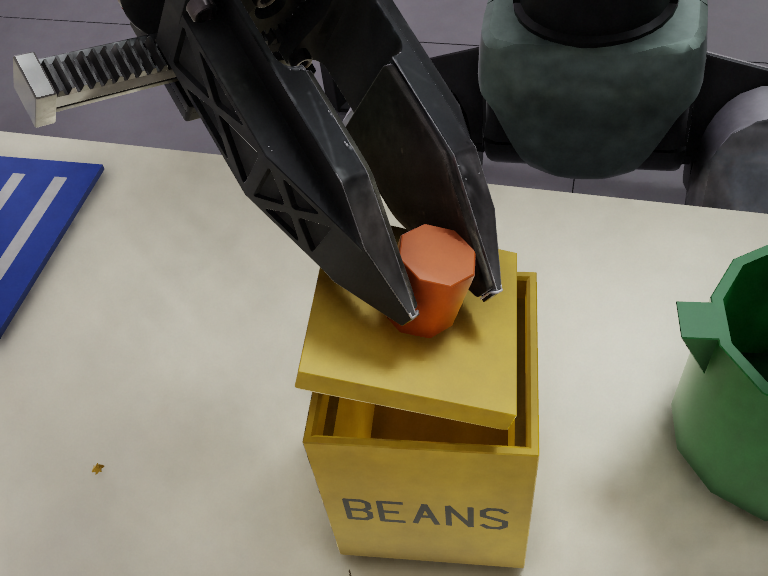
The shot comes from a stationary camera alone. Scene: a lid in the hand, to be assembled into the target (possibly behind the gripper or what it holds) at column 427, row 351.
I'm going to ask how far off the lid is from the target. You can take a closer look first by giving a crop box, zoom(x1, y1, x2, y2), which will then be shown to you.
zoom(170, 80, 630, 540)
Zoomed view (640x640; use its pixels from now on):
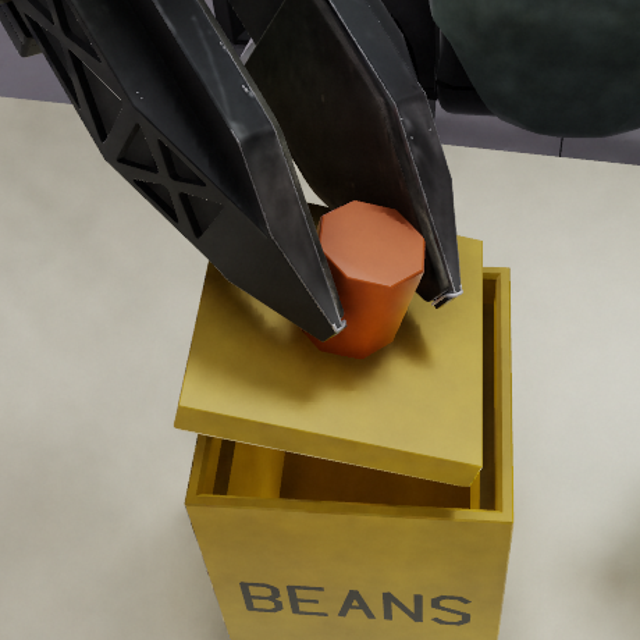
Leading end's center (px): (333, 344)
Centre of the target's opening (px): (357, 377)
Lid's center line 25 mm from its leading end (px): (371, 246)
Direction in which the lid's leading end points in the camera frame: [-0.20, 0.61, 0.76]
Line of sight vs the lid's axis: 38°
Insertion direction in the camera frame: [0.09, 0.63, 0.77]
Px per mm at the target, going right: 5.8
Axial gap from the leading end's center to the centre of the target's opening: 10.3 mm
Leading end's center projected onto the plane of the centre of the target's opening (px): (337, 379)

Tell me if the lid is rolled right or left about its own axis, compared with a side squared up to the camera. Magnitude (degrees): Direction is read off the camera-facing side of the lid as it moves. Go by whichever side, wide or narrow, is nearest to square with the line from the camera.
Right, 12°

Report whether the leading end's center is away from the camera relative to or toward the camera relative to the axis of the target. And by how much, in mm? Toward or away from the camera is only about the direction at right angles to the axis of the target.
Toward, 0.1 mm

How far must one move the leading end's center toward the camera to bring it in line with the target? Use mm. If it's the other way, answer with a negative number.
-0.1

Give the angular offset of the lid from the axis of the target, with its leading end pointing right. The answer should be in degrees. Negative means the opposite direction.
-16

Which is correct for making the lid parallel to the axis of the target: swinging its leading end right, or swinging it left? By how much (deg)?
Right, 16°

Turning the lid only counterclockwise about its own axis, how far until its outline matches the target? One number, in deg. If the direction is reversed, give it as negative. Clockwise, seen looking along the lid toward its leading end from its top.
0
